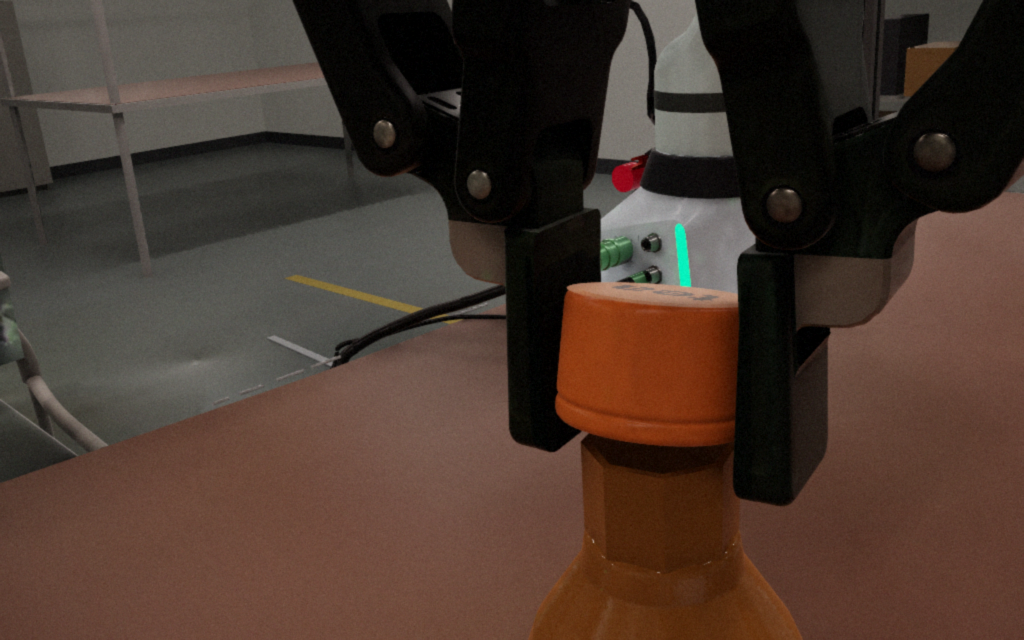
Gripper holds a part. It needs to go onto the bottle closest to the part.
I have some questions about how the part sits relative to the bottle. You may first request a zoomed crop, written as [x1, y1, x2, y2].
[460, 240, 740, 520]
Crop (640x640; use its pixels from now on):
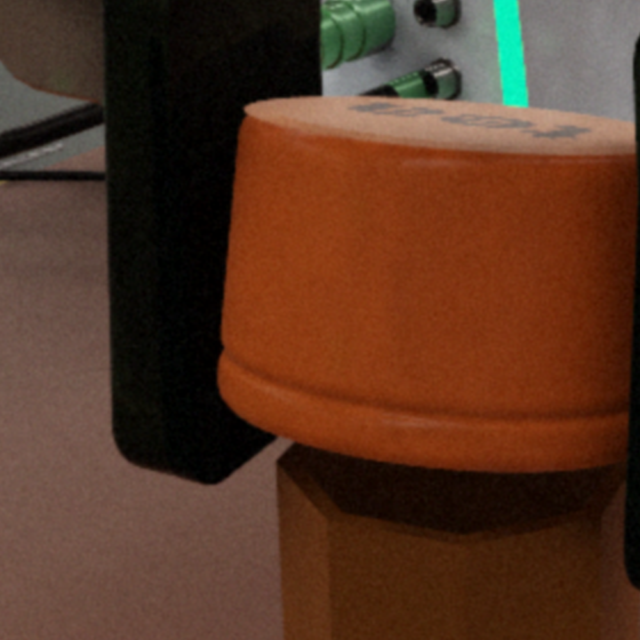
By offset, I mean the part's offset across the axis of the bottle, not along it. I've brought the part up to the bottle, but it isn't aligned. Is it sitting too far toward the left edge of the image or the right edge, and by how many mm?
The left edge, 1.2 mm
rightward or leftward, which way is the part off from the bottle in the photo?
leftward
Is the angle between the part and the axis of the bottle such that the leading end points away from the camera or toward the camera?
toward
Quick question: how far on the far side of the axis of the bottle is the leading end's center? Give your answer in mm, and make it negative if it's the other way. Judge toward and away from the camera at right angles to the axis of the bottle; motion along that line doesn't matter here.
-2.3
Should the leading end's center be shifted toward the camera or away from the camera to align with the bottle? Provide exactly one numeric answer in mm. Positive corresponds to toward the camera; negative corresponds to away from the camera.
-2.3
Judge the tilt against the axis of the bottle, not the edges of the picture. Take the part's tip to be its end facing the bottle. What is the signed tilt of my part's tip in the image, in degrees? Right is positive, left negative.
-6°
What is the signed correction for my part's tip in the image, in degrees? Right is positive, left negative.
6°
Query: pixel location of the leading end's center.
(437, 414)
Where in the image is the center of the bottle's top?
(455, 458)
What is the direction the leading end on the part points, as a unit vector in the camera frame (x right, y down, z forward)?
[-0.06, 0.99, 0.15]
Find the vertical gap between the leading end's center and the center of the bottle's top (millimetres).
4.5 mm
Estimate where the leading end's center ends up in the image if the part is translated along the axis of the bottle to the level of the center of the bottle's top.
(438, 473)
